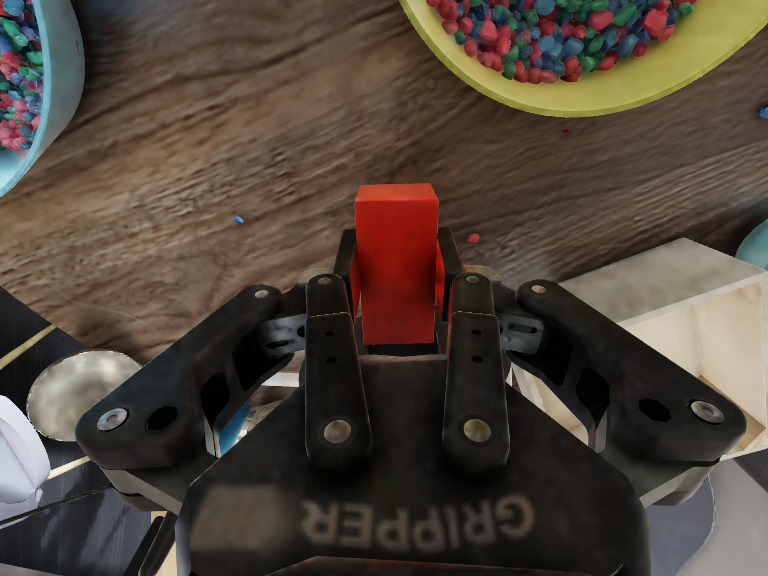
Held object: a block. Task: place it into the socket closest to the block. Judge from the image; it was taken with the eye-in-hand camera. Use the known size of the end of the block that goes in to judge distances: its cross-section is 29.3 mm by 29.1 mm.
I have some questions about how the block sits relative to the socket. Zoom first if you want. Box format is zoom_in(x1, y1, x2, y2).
zoom_in(240, 150, 590, 500)
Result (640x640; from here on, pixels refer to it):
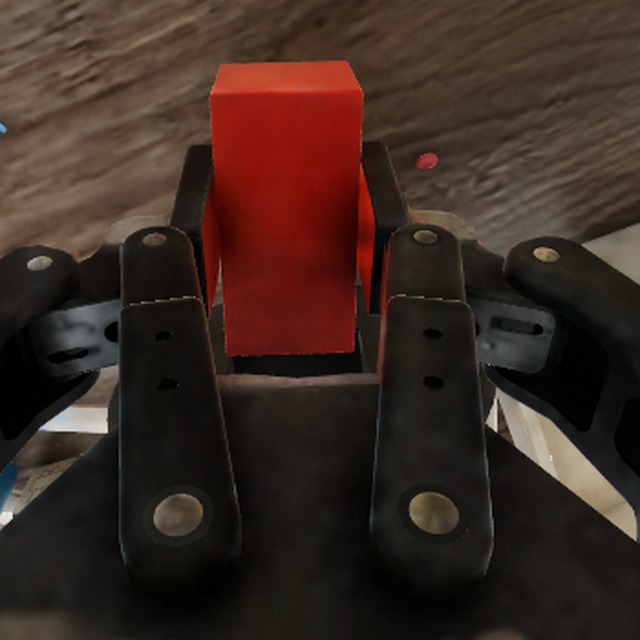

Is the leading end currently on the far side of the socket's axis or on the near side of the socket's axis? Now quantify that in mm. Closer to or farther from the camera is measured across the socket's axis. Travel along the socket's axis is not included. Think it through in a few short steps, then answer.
Leading end at (288, 321), socket at (295, 371)
Gap along the axis ≈ 11.9 mm
Pushed straight in, it lands at (295, 362)
Its miss has a component of 9.0 px to the far side
Scale that way ≈ 2.25 px/mm
Offset = 9.0 / 2.25 = 4.0 mm
Answer: 4.0 mm to the far side

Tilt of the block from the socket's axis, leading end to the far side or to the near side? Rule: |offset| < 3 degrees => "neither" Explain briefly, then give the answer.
If it were straight, the block would be seen about 60° from end-on
It's seen about 58° from end-on
Its tail end leans 60 - 58 = 2° to the near side, so its leading end points to the far side
Answer: neither

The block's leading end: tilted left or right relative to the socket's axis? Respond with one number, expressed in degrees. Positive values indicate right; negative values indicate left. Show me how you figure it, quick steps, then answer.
Leading end at (288, 321)
50 mm back along its center line: (285, 121)
If it were straight, that would be at (257, 121)
The difference has a component of 27.3 px right
At about 4.67 px/mm, that's 27.3 / 4.67 = 5.8 mm
Its tail end leans asin(5.8 / 50) = 7° that way, so its leading end points left
Answer: -7

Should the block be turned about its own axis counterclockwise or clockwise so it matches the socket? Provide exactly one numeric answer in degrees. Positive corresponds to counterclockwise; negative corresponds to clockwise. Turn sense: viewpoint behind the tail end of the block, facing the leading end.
+1

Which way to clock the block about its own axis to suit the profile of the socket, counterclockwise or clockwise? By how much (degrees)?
1 degree counterclockwise

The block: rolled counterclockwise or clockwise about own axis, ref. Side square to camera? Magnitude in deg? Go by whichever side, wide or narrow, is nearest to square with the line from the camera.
1 degree counterclockwise

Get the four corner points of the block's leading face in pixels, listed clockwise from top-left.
(232, 293), (342, 291), (354, 355), (226, 357)

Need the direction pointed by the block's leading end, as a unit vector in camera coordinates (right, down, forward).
[0.03, 0.90, 0.44]

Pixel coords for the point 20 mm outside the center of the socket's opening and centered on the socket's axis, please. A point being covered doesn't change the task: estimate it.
(284, 300)
